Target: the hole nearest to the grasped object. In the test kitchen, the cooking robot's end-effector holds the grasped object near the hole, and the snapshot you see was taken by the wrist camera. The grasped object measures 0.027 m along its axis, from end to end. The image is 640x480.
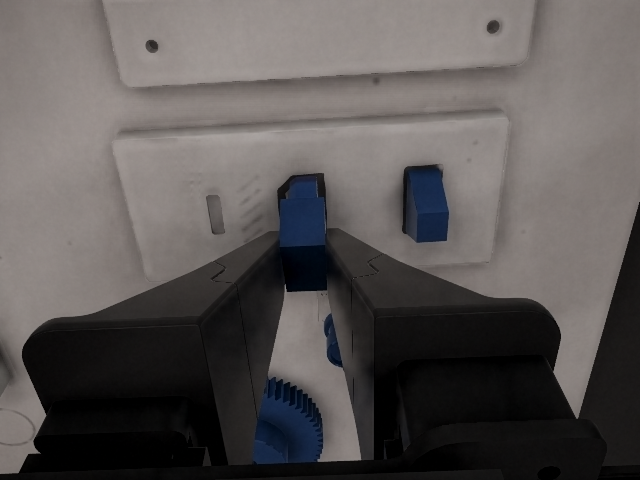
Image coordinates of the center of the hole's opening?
[302, 208]
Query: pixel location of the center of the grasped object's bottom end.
[304, 196]
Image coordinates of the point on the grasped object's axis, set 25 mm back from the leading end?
[305, 263]
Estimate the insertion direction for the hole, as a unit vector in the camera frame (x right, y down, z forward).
[-0.03, -0.52, 0.85]
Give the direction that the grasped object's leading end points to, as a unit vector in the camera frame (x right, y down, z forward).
[-0.02, -0.78, 0.62]
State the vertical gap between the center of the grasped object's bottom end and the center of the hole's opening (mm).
4.8 mm
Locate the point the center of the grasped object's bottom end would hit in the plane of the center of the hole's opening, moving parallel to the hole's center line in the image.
[304, 189]
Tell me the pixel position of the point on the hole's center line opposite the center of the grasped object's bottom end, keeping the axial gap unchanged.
[302, 215]
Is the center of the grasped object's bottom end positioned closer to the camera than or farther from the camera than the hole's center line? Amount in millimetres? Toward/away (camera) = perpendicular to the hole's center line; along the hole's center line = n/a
closer, 6.7 mm
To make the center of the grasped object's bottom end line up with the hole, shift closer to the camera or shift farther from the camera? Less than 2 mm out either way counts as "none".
farther
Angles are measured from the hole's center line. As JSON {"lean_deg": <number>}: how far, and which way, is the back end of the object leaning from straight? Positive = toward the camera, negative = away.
{"lean_deg": -20}
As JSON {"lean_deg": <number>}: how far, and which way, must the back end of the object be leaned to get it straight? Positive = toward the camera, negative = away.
{"lean_deg": 20}
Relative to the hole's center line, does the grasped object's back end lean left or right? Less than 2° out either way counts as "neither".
neither
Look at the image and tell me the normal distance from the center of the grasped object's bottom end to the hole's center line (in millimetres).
6.8 mm
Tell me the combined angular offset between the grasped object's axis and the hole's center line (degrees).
20°
